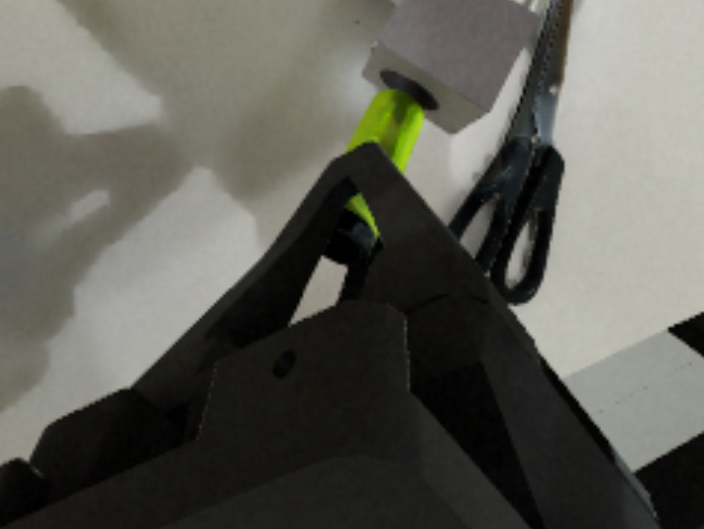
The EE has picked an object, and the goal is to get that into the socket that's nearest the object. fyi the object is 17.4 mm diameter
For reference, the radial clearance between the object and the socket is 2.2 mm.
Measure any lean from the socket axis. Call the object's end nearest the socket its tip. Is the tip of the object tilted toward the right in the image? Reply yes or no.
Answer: no

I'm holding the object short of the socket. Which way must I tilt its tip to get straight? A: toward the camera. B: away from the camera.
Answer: A
